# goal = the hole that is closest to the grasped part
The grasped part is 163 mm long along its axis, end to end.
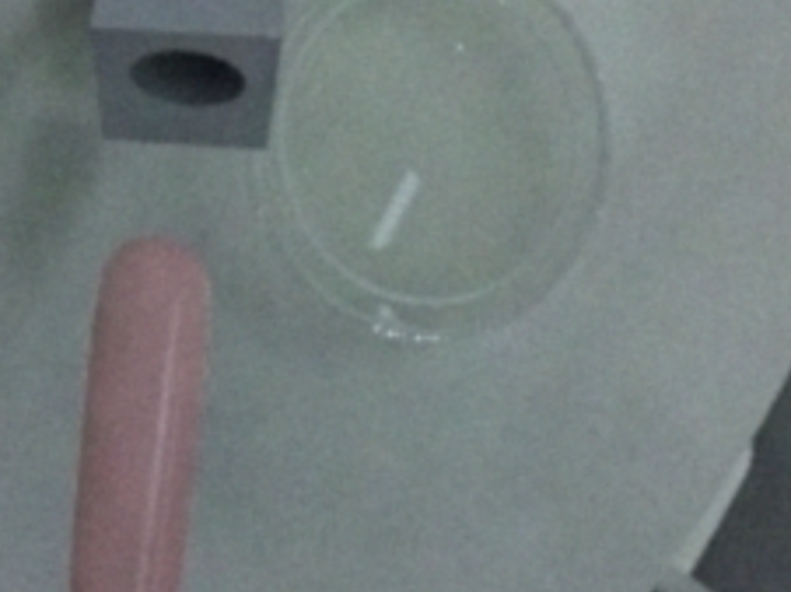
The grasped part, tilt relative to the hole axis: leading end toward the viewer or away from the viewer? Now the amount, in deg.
toward, 13°
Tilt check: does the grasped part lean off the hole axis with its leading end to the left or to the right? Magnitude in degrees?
0°
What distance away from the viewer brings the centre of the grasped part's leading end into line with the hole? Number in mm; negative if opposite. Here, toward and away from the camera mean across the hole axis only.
-5.7
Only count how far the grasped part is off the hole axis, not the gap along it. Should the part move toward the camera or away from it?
toward
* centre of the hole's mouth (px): (187, 79)
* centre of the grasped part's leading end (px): (159, 237)
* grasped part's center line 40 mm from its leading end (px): (128, 543)
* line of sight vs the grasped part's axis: 73°
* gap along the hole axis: 23.1 mm
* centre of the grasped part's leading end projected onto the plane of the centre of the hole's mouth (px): (172, 103)
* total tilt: 13°
